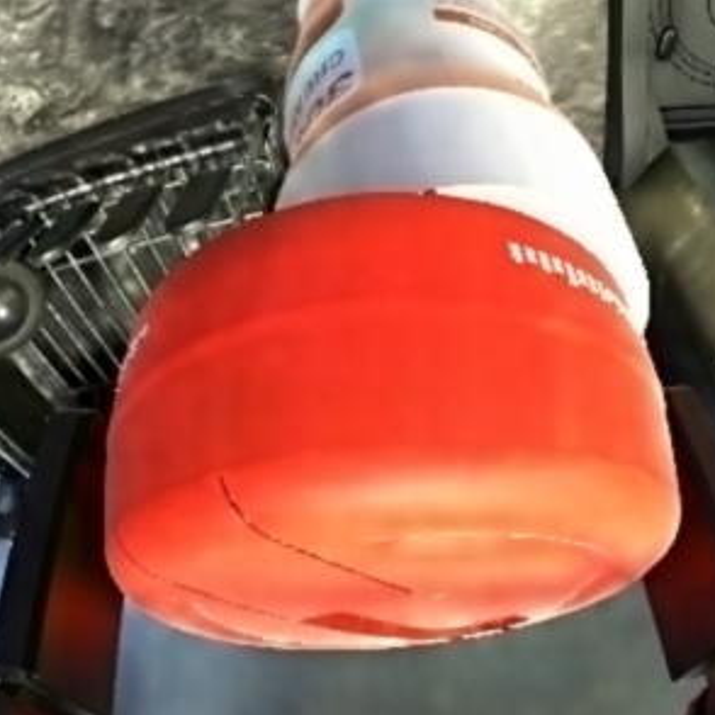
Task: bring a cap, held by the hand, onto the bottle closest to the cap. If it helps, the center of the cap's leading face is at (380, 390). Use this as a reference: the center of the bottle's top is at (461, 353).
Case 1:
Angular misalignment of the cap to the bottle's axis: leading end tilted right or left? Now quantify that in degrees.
right, 0.8°
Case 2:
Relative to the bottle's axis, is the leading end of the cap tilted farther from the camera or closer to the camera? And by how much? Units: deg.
closer, 5.0°
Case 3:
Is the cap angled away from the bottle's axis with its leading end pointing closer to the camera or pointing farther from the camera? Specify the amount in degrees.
closer, 5.0°
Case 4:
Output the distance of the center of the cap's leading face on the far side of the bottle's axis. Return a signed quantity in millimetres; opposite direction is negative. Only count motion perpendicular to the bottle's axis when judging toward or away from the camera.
-8.4
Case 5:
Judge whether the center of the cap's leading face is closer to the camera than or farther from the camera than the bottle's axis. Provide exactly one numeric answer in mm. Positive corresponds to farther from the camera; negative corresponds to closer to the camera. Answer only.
-8.4
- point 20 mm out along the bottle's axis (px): (479, 454)
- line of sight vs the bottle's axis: 50.6°
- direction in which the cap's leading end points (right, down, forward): [-0.10, -0.86, 0.50]
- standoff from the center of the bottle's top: 11.8 mm
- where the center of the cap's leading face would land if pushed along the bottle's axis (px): (375, 331)
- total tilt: 5.0°
